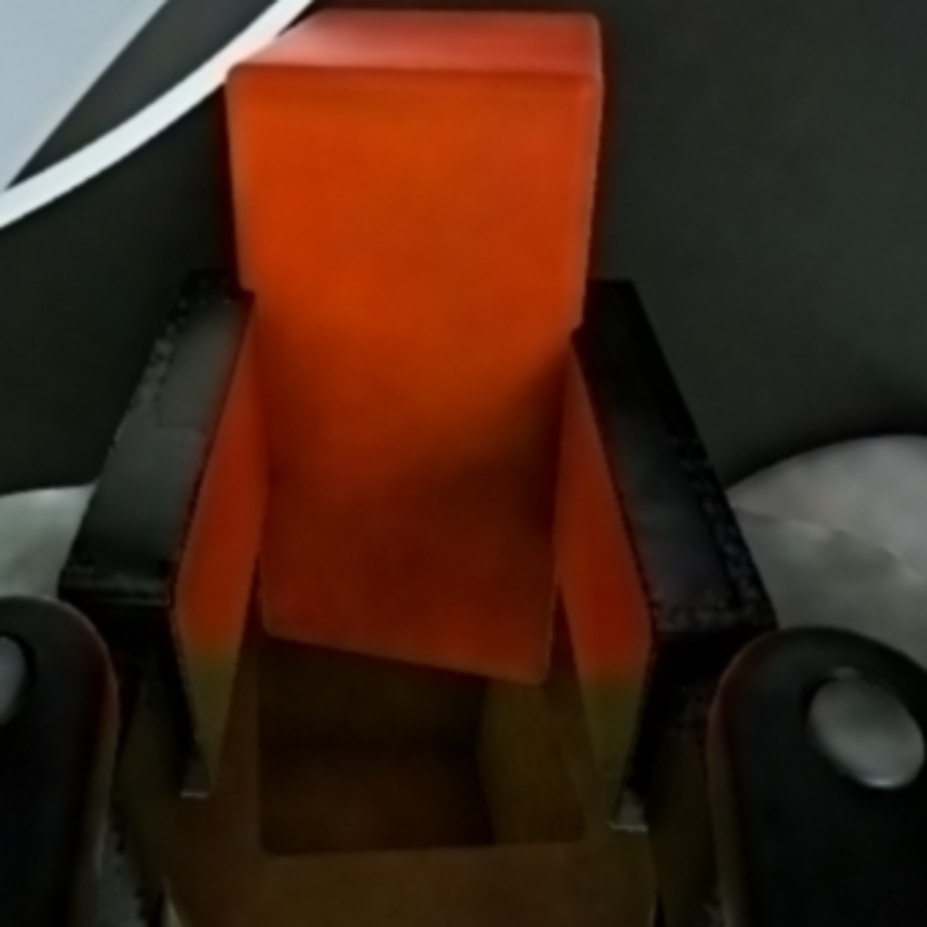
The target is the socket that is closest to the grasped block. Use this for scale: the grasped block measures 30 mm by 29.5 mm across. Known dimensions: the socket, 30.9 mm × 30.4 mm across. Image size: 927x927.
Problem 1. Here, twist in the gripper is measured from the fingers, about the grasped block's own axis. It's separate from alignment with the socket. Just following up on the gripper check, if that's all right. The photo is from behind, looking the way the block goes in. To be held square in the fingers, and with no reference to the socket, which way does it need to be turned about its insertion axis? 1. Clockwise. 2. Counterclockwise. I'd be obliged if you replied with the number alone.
2

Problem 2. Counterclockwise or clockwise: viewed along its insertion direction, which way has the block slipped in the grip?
It has slipped clockwise in the grip.

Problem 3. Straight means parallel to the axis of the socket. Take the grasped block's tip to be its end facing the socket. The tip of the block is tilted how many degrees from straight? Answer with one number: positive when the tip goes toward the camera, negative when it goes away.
+3°

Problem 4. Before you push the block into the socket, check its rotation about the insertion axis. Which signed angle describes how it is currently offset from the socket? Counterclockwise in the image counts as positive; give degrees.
-19°

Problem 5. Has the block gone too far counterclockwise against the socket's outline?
No

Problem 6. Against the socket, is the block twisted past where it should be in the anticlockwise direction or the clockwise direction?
clockwise

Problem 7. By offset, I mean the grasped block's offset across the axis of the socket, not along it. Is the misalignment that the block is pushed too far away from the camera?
Yes

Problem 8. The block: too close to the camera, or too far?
Too far

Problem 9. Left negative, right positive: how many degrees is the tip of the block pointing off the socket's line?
6°

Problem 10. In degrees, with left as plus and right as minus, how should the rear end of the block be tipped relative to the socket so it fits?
-6°
